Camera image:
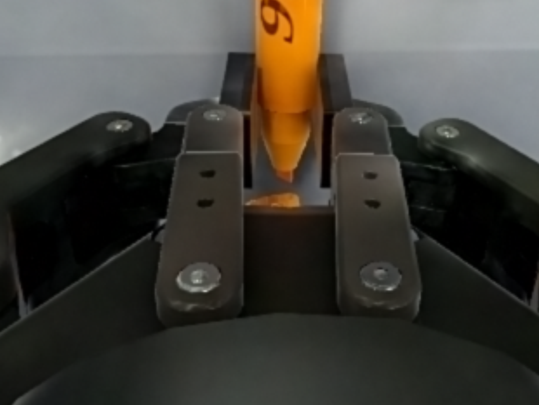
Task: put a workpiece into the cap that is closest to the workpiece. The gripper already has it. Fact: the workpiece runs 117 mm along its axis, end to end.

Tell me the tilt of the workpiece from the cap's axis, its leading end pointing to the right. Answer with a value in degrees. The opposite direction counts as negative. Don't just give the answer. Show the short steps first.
Leading end at [286, 180]
50 mm back along its center line: [290, 19]
If it were straight, that would be at [257, 15]
The difference has a component of 29.8 px to the right
At about 3.57 px/mm, that's 29.8 / 3.57 = 8.3 mm
Its tail end leans asin(8.3 / 50) = 10° that way, so its leading end points to the left
Answer: -10
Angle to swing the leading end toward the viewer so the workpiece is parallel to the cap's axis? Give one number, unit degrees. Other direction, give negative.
22
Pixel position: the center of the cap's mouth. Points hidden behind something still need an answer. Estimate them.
[271, 200]
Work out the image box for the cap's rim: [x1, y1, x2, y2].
[248, 194, 293, 206]
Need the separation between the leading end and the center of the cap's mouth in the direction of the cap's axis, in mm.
4.9 mm
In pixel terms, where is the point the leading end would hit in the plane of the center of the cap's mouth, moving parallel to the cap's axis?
[288, 196]
